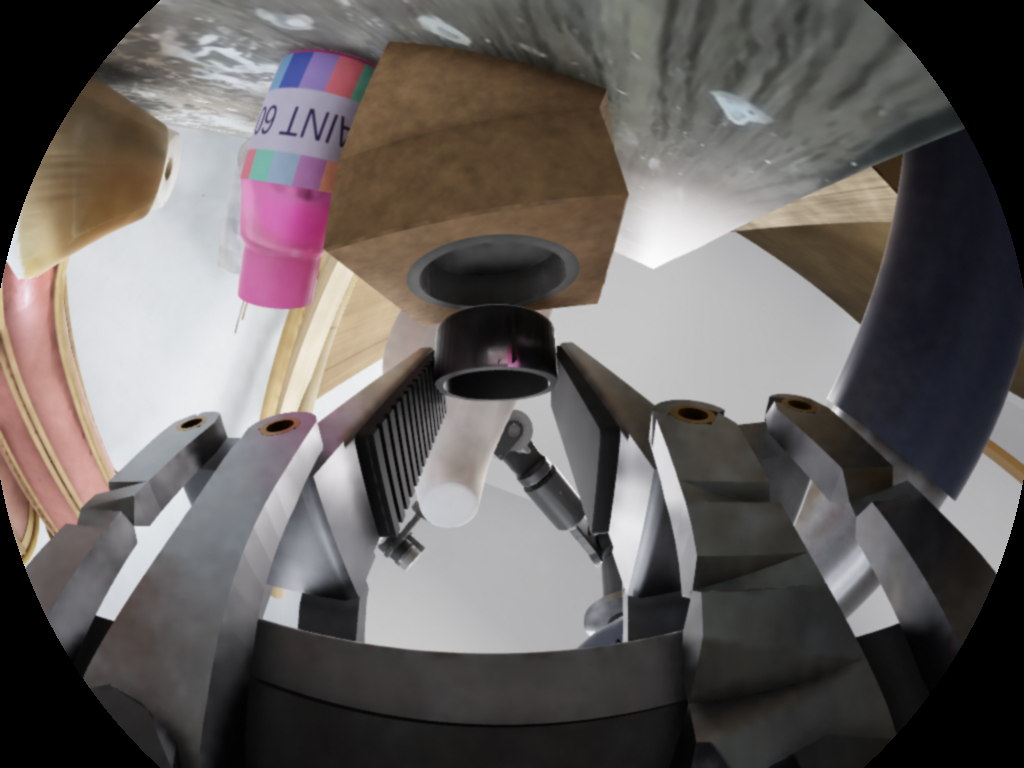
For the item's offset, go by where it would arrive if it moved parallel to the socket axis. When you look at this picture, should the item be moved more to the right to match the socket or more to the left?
right
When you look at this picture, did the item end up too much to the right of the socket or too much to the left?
left
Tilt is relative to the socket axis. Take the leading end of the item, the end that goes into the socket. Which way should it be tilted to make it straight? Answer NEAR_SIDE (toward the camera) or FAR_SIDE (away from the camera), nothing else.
NEAR_SIDE
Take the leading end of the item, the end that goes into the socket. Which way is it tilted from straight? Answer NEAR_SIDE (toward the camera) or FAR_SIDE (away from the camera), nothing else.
FAR_SIDE
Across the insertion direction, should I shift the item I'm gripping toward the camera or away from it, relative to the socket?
I should shift it toward the camera.
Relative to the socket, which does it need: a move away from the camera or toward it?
toward
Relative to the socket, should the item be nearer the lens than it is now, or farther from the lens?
Nearer
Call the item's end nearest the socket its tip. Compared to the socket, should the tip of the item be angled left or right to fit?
Left.
